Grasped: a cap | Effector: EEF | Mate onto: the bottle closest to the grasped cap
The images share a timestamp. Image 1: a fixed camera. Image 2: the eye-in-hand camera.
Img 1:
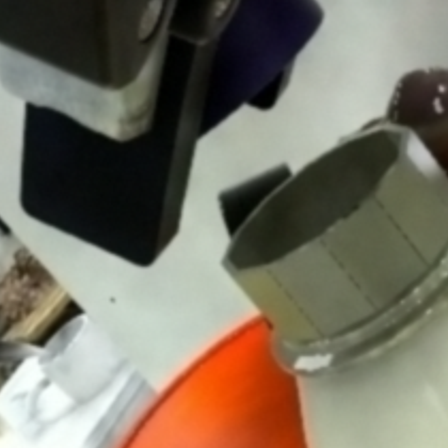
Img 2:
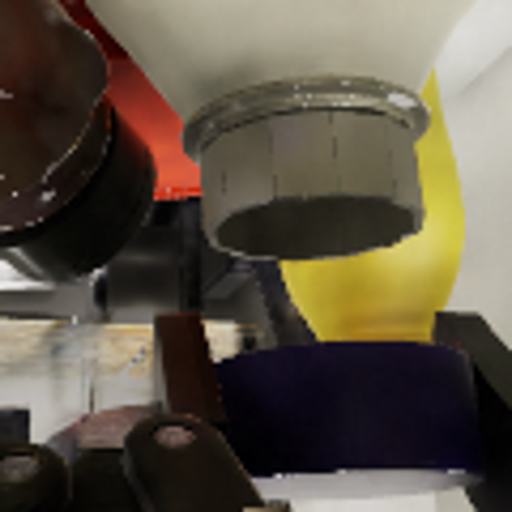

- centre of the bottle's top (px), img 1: (311, 197)
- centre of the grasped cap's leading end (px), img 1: (214, 98)
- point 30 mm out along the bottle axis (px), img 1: (187, 44)
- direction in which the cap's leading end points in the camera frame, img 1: [0.62, 0.76, 0.21]
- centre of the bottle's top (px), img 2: (313, 230)
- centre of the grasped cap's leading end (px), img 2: (330, 368)
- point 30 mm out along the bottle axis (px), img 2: (333, 427)
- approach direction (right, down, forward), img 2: [-0.02, -0.90, 0.44]
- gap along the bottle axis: 21.2 mm
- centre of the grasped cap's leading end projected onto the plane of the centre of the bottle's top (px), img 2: (316, 234)
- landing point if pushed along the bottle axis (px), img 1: (300, 205)
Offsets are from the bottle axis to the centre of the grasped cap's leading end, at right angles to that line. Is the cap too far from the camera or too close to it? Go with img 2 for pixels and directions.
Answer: Too far from the camera, by 2.0 mm.
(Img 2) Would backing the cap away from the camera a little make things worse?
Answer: Yes
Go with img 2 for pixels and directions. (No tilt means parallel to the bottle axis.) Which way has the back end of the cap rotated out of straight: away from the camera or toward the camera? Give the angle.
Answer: Toward the camera, 2°
